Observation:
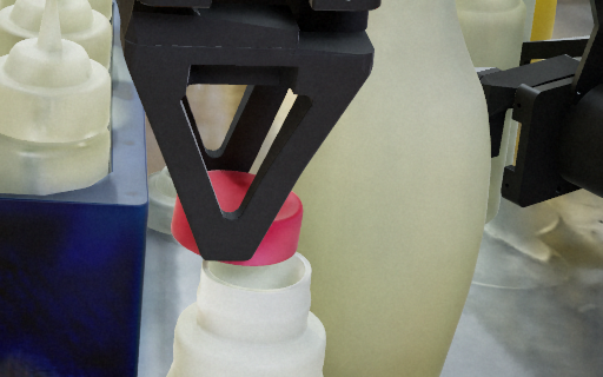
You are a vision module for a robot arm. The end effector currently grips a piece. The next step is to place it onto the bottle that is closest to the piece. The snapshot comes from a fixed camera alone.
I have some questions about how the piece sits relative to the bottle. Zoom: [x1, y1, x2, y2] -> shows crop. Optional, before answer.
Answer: [100, 120, 350, 370]
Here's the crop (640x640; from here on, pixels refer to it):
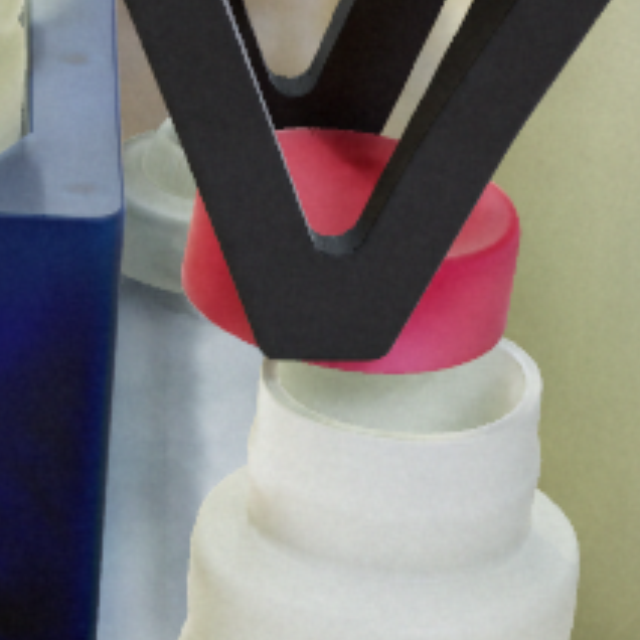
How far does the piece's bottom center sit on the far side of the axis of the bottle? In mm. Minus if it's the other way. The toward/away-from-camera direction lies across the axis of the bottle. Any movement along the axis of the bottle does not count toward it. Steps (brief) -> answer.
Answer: Bottom at [343, 298], bottle at [401, 372]
Gap along the axis ≈ 3.5 mm
Pushed straight on, it lands at [341, 325]
Its miss has a component of 41.9 px to the far side
Scale that way ≈ 3.88 px/mm
Offset = 41.9 / 3.88 = 10.8 mm
Final answer: 10.8
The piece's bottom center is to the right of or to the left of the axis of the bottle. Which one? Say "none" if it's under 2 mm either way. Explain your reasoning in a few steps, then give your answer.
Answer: Bottom at [343, 298], bottle at [401, 372]
Gap along the axis ≈ 3.5 mm
Pushed straight on, it lands at [341, 325]
Its miss has a component of 64.2 px left
Scale that way ≈ 8.63 px/mm
Offset = 64.2 / 8.63 = 7.4 mm
Final answer: left
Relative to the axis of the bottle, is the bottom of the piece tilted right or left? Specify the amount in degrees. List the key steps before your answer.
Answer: Bottom at [343, 298]
10 mm back along its center line: [357, 221]
If it were straight, that would be at [350, 221]
The difference has a component of 7.1 px right
At about 8.64 px/mm, that's 7.1 / 8.64 = 0.8 mm
Its rear end leans asin(0.8 / 10) = 5° that way, so its bottom points left
Final answer: 5° left
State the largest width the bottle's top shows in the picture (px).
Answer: 285
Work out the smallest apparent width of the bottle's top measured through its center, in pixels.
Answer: 128
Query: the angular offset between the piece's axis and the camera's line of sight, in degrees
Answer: 65
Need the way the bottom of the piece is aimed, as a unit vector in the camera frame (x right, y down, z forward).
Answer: [-0.17, 0.90, 0.40]
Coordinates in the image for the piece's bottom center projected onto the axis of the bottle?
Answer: [404, 345]
